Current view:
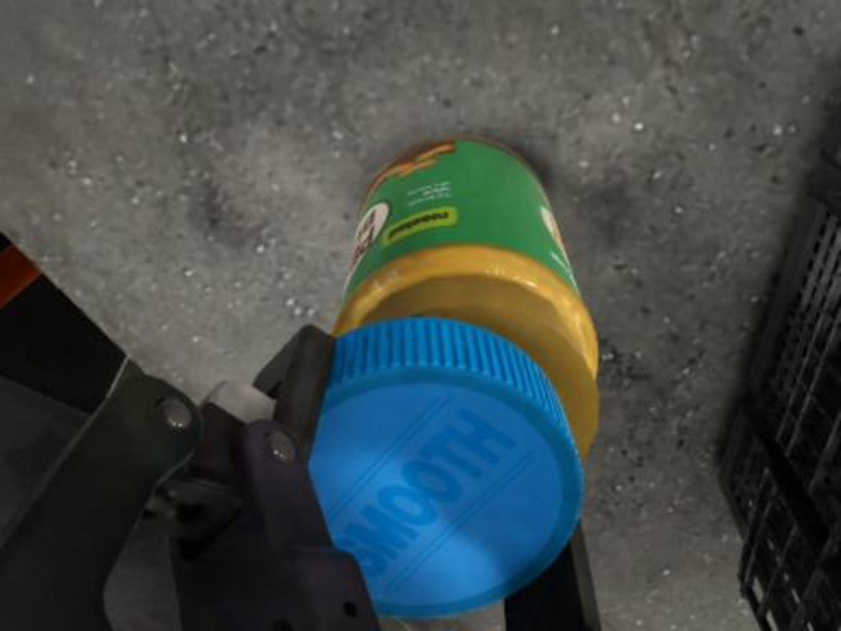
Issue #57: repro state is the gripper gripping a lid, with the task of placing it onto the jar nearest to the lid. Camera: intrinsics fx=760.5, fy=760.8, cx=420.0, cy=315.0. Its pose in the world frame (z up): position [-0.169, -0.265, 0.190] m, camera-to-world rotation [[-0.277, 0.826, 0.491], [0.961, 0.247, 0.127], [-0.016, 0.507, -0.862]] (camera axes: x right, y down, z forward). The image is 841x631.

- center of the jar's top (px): (465, 420)
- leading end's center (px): (418, 447)
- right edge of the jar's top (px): (600, 419)
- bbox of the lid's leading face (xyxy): [270, 316, 564, 556]
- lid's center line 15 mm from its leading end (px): (419, 487)
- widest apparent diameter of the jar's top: 266 px
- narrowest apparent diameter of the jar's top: 210 px
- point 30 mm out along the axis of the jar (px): (470, 507)
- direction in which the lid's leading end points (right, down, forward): [-0.03, -0.46, 0.89]
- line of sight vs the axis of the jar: 38°
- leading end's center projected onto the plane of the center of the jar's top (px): (418, 428)
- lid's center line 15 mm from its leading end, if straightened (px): (417, 490)
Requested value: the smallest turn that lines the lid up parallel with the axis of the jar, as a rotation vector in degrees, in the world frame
[1, 4, 0]
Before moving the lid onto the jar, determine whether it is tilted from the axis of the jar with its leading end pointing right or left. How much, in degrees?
3° left
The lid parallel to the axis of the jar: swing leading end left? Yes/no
no
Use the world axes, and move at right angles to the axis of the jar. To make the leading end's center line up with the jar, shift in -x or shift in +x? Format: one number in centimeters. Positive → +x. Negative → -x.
-0.6
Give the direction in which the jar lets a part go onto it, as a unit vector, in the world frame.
[0.00, 0.00, -1.00]
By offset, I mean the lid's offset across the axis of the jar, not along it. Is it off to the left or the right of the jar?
left
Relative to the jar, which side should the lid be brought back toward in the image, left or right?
Right
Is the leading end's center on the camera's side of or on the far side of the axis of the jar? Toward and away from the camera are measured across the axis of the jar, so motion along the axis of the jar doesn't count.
far side
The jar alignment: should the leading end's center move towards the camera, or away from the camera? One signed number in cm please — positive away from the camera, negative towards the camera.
-0.2
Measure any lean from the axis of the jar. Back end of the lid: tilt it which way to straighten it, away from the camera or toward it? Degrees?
Away from the camera, 3°
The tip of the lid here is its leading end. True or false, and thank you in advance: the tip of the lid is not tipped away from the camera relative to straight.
False
